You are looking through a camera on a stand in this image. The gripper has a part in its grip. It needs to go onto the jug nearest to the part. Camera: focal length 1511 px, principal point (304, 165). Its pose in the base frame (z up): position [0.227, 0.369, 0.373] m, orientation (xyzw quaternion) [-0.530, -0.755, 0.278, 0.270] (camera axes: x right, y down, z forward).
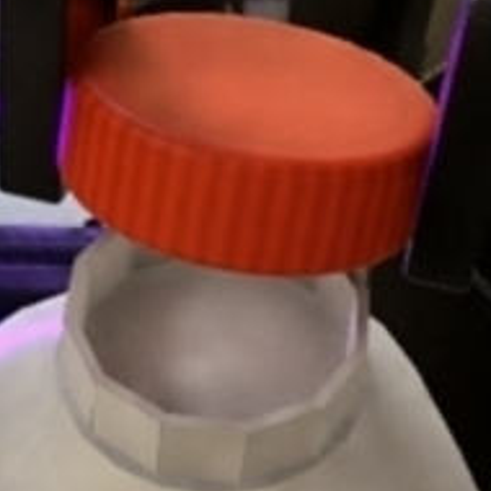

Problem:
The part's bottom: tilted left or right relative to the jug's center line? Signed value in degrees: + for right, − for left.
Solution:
-3
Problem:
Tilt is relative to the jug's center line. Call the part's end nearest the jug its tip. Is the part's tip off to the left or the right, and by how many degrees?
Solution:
The left, 3°
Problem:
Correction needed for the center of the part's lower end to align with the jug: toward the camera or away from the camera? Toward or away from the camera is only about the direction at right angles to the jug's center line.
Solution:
toward
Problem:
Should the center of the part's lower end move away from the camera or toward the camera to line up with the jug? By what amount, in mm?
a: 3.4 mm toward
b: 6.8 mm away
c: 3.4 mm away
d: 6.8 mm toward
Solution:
d
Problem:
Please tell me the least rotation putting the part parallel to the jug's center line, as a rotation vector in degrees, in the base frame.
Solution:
[-1, 19, 0]
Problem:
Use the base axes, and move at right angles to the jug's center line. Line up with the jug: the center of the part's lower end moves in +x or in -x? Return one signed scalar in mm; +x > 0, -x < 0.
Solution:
6.8
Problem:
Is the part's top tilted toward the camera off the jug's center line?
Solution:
no
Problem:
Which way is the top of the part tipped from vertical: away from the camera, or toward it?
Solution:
away
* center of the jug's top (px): (218, 303)
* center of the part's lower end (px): (240, 188)
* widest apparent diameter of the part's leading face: 366 px
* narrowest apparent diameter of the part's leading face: 164 px
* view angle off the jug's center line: 40 degrees
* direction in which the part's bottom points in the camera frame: [-0.18, 0.89, 0.42]
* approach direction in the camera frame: [-0.11, 0.71, 0.70]
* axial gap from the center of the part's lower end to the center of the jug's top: 11.5 mm
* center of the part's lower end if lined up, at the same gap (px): (226, 233)
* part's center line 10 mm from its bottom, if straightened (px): (248, 122)
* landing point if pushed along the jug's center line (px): (231, 258)
